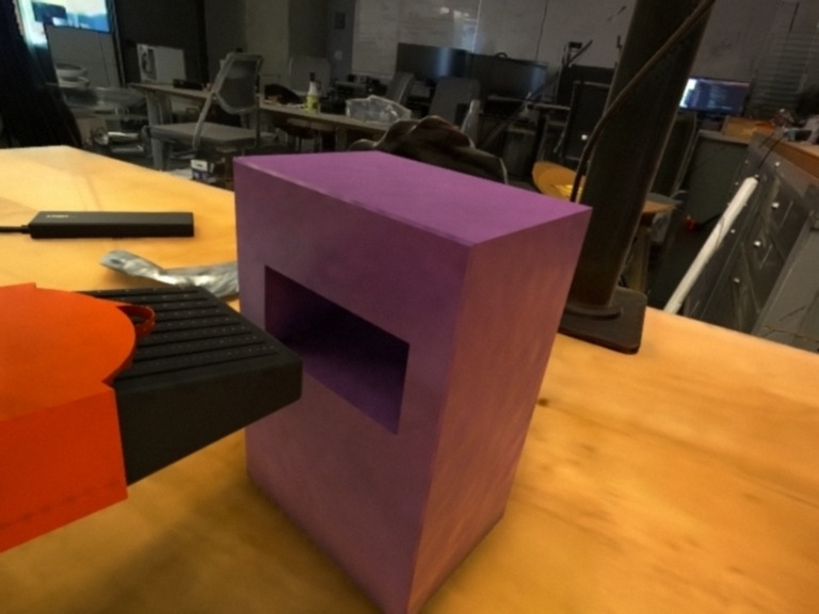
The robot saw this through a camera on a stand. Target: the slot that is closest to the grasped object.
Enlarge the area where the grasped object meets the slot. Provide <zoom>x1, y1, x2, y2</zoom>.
<zoom>0, 90, 480, 570</zoom>
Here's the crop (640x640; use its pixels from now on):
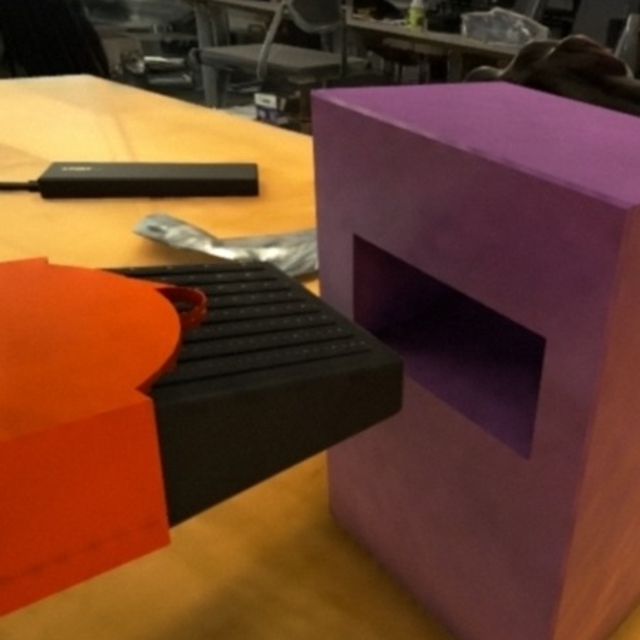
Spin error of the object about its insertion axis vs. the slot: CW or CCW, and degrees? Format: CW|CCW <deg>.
CCW 2
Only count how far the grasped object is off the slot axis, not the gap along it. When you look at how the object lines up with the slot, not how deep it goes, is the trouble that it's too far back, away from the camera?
Yes
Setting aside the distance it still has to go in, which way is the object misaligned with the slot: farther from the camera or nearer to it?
Farther
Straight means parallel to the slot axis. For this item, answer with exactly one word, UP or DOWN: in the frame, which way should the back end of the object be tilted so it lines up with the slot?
DOWN
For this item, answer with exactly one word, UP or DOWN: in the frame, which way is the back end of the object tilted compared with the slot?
UP
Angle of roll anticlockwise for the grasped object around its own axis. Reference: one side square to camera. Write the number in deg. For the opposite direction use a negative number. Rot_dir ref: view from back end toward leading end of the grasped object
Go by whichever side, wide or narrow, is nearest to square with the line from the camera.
-30
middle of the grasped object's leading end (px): [331, 326]
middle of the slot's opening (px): [434, 338]
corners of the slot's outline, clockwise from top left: [351, 232], [546, 338], [529, 461], [353, 338]
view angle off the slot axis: 56°
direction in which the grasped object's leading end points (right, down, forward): [0.69, -0.19, 0.70]
